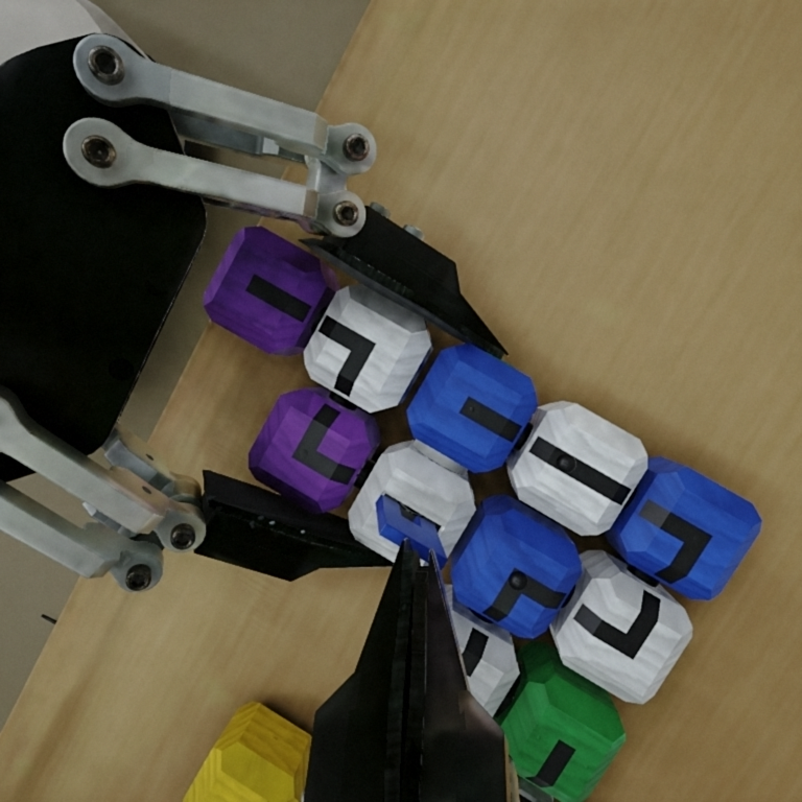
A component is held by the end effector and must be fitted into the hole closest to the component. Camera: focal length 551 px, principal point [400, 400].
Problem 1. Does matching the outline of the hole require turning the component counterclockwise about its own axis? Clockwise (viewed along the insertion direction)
Yes

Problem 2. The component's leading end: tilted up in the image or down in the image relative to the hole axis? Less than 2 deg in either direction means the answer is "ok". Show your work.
Leading end at [404, 510]
20 mm back along its center line: [412, 543]
If it were straight, that would be at [395, 533]
The difference has a component of 10.1 px down in the image
At about 4.61 px/mm, that's 10.1 / 4.61 = 2.2 mm
Its back end leans asin(2.2 / 20) = 6° that way, so its leading end points up in the image
So: Up

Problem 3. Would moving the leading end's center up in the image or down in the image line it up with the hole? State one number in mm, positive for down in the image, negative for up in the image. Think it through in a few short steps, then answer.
Leading end at [404, 510], hole at [409, 516]
Gap along the axis ≈ 4.6 mm
Pushed straight in, it lands at [405, 506]
Its miss has a component of 9.5 px up in the image
Scale that way ≈ 3.83 px/mm
Offset = 9.5 / 3.83 = 2.5 mm
So: +2.5

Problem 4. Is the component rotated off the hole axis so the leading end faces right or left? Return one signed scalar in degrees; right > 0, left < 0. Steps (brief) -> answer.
Leading end at [404, 510]
20 mm back along its center line: [412, 543]
If it were straight, that would be at [395, 533]
The difference has a component of 16.6 px right
At about 4.65 px/mm, that's 16.6 / 4.65 = 3.6 mm
Its back end leans asin(3.6 / 20) = 10° that way, so its leading end points left
So: -10

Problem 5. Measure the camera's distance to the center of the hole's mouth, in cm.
14.6 cm
